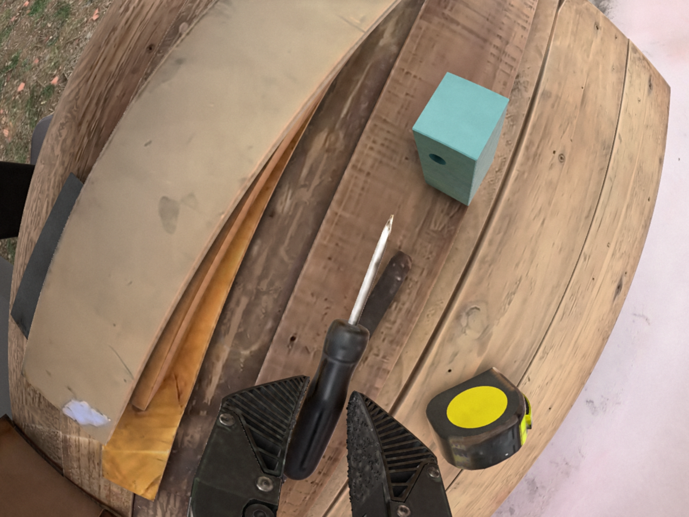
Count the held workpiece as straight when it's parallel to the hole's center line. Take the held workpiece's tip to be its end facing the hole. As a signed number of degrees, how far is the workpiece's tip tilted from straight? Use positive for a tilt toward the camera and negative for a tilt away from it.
-3°
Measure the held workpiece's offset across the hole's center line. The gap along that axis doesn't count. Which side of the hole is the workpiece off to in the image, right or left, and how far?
Left, 4.6 mm
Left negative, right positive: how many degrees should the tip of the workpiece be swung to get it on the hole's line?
11°
